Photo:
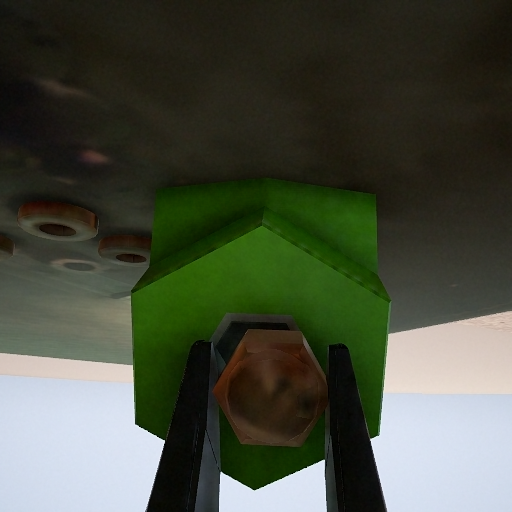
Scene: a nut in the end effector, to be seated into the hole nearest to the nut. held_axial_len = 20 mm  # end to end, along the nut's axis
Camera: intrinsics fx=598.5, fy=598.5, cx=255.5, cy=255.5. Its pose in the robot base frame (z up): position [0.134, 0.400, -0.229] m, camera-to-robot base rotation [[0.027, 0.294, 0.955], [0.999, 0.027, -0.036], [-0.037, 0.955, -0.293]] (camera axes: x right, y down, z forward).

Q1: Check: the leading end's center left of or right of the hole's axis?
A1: right
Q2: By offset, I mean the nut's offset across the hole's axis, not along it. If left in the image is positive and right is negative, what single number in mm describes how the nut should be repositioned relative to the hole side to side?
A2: +3.1 mm
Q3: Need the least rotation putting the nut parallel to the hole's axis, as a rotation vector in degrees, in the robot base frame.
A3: [0, 13, 0]
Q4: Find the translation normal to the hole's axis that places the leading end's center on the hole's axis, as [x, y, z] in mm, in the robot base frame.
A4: [1.4, -3.1, 2.2]
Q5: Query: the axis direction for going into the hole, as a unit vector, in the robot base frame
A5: [0.85, 0.00, -0.53]
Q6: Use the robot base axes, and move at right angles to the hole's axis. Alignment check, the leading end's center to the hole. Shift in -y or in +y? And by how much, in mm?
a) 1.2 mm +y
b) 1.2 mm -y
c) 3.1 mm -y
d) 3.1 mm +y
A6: c
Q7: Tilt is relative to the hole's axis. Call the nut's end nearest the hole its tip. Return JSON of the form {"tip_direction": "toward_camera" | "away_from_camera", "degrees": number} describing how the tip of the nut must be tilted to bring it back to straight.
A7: {"tip_direction": "toward_camera", "degrees": 13}
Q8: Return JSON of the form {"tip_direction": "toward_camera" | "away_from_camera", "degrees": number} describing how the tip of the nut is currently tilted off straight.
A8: {"tip_direction": "away_from_camera", "degrees": 13}
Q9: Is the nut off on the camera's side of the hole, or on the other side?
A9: the camera's side
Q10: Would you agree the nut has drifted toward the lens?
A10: Yes
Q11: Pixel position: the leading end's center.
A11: (273, 374)
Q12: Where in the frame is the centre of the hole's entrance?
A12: (258, 366)
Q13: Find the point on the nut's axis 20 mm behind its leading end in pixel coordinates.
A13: (271, 405)
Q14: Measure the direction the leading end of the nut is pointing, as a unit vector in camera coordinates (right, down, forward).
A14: [0.04, -0.04, 1.00]
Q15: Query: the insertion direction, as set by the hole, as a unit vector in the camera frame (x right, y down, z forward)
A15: [0.04, -0.26, 0.96]
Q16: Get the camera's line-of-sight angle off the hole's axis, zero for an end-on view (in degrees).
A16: 26°
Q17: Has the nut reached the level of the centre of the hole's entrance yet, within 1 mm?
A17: no
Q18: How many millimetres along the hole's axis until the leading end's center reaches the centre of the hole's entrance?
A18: 8.4 mm
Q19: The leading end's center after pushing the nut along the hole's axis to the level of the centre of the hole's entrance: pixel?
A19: (274, 354)
